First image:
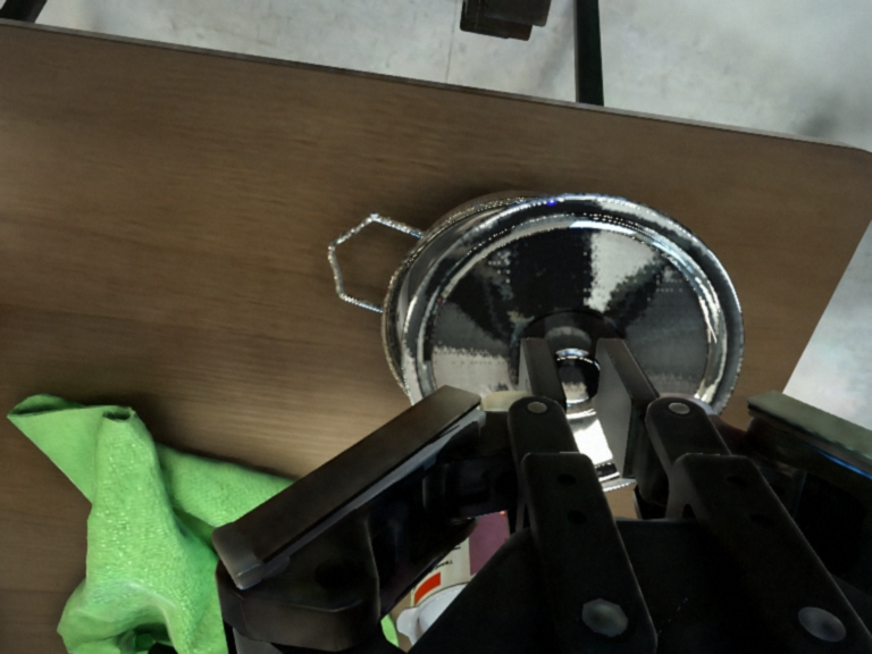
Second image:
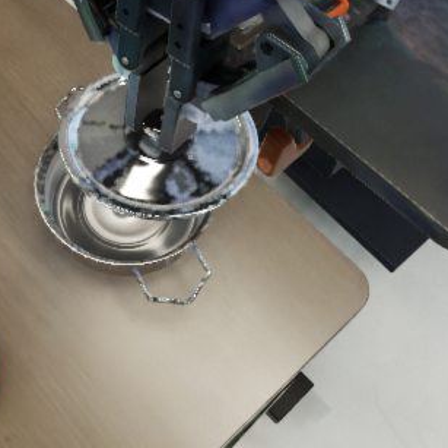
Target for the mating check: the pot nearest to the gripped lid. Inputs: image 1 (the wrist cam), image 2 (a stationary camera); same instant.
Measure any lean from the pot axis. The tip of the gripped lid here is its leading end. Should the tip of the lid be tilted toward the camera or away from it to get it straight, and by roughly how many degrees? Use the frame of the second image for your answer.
Away from the camera, 6°
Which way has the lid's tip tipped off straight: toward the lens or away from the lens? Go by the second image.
Toward the lens, by 6°.
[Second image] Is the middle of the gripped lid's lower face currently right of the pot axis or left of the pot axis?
right
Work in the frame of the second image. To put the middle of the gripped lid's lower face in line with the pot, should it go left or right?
left
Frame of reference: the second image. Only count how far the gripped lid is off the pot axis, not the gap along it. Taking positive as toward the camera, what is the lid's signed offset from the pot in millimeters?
-3.5 mm
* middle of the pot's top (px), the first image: (518, 332)
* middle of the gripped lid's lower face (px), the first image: (566, 359)
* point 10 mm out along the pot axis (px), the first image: (522, 346)
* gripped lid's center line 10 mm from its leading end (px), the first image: (570, 375)
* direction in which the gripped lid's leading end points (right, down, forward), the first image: [0.08, -0.41, 0.91]
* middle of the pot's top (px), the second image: (127, 179)
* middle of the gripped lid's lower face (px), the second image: (158, 138)
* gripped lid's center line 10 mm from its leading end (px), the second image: (159, 125)
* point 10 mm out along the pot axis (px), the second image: (128, 169)
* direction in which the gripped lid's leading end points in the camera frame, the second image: [-0.05, 0.62, 0.79]
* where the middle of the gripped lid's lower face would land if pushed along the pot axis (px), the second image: (154, 176)
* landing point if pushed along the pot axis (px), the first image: (547, 304)
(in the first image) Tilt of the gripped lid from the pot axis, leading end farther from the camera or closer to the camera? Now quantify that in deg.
farther, 6°
